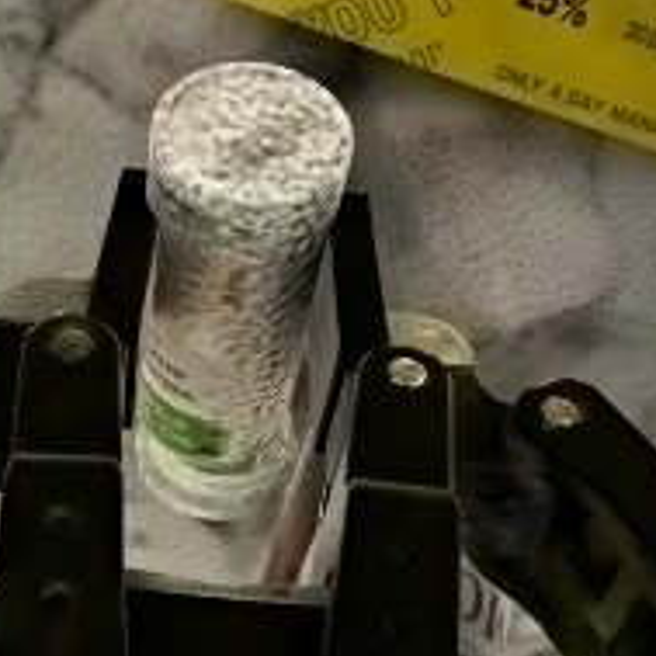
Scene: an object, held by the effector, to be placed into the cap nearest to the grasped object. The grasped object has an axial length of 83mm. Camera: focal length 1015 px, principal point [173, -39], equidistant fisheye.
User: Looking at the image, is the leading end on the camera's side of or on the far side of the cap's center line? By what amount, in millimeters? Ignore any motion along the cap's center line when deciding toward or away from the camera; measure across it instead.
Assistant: camera's side, 2.8 mm
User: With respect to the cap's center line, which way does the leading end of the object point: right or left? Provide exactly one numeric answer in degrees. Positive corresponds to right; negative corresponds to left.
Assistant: 0
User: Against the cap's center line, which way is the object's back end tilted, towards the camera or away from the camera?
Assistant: towards
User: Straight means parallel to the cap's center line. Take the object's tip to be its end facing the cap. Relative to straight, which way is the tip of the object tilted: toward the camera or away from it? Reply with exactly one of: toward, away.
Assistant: away
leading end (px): [209, 419]
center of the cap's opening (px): [222, 420]
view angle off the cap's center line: 40 degrees
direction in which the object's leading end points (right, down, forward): [-0.05, 0.82, 0.58]
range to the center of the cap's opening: 21.2 cm
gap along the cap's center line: 3.0 mm
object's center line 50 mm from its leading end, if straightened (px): [241, 231]
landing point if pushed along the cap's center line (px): [207, 428]
